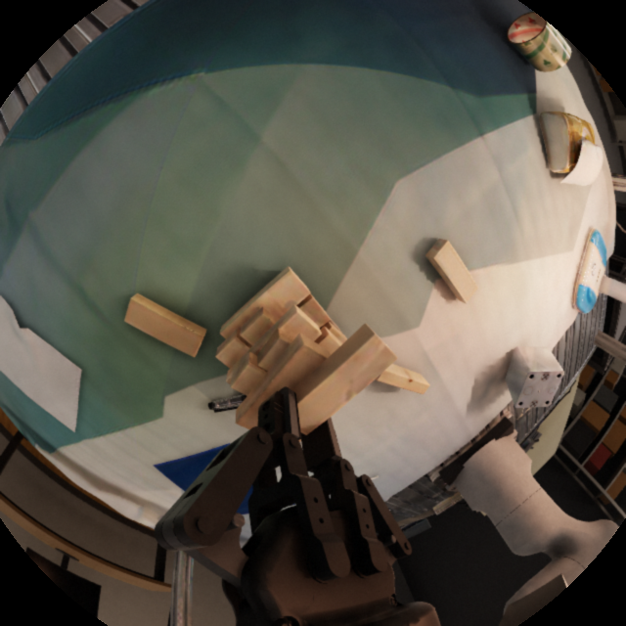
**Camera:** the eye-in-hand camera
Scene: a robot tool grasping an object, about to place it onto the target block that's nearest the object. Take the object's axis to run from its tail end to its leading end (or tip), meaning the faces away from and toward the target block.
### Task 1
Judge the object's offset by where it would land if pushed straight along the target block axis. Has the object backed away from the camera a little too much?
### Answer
No
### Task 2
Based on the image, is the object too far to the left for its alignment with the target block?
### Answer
No
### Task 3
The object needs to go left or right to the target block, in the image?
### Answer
Left
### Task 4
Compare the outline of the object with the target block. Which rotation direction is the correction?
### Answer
Counterclockwise
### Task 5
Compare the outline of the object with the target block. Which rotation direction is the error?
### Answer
Clockwise
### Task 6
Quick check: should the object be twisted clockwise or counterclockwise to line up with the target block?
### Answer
counterclockwise
